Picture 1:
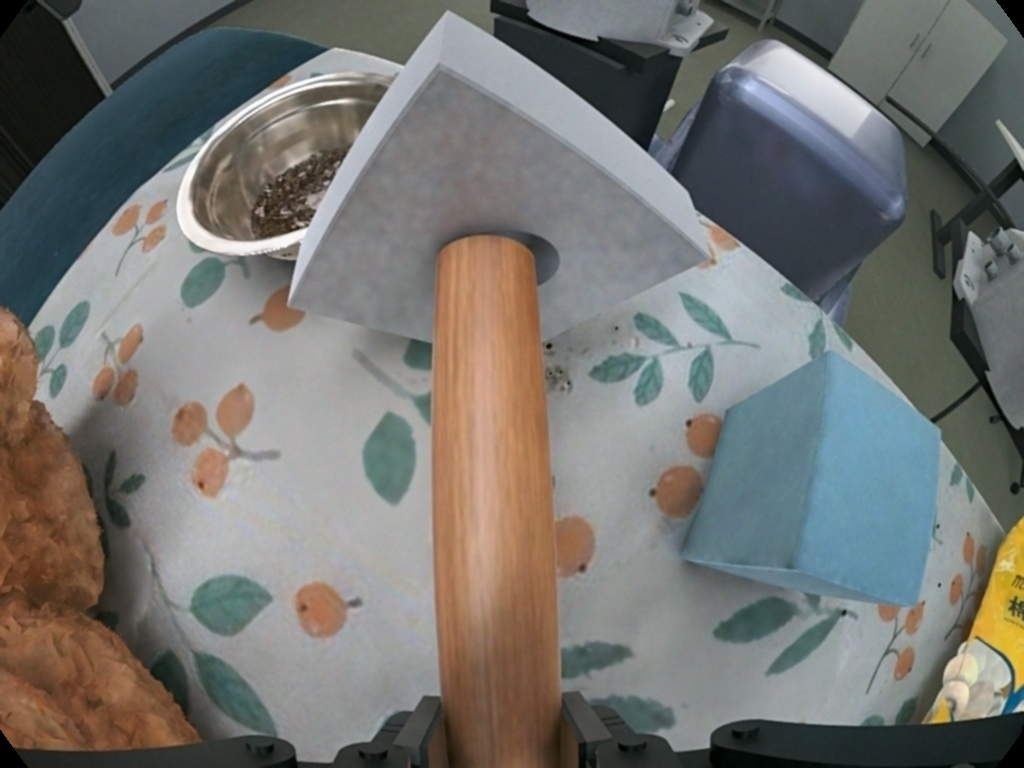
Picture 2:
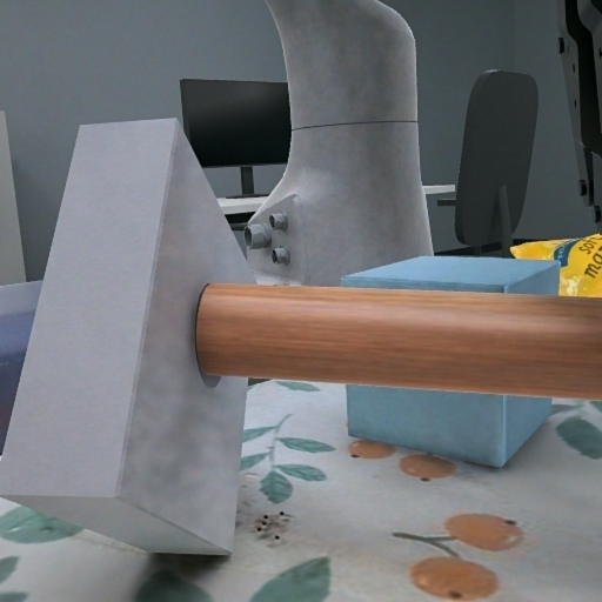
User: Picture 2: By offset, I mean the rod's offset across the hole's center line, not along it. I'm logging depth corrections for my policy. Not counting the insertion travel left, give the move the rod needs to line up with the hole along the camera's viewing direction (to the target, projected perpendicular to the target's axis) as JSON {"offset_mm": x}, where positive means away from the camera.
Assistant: {"offset_mm": 5}
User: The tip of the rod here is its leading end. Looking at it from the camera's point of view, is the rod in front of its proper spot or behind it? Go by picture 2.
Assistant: front
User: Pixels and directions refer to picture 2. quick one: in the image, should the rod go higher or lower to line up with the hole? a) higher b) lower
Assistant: b
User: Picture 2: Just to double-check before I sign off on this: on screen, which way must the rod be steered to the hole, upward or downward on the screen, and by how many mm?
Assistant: Downward, 2 mm
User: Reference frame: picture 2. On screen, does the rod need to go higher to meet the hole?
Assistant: No
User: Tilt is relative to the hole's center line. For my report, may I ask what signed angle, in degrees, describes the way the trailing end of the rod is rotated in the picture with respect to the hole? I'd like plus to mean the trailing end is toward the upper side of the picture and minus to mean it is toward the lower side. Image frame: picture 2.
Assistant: -4°
